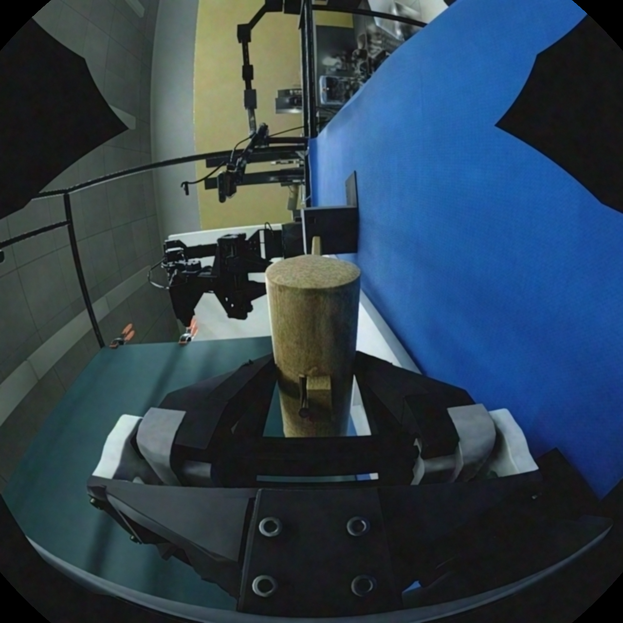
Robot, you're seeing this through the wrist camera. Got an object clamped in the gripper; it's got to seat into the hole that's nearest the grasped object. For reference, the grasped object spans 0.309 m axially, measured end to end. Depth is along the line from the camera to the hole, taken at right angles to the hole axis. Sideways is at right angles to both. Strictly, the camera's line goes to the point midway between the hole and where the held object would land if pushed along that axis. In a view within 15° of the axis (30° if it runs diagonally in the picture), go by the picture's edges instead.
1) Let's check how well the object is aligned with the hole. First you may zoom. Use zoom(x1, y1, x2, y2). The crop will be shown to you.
zoom(270, 180, 370, 280)
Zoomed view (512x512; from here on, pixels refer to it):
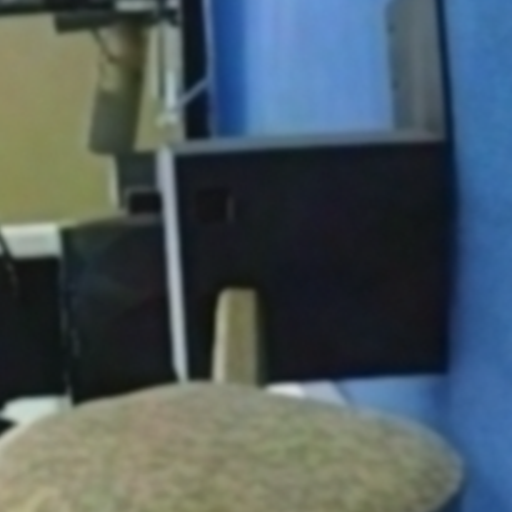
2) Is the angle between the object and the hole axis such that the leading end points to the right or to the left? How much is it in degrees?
7° right
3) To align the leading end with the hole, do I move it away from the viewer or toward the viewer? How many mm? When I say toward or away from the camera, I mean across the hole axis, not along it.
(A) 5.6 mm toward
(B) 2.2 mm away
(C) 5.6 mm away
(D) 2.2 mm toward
B
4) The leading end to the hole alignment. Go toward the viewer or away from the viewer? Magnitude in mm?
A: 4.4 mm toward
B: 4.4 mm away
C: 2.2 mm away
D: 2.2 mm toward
C
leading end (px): (242, 316)
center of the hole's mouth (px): (221, 325)
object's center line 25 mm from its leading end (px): (242, 339)
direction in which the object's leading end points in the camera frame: [0.02, -0.48, 0.88]
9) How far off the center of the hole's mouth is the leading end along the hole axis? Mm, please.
Can't tell exactly at this size: roughly 0 to 27 mm. A closer look would help.
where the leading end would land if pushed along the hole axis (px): (237, 307)
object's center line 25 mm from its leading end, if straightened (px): (256, 338)
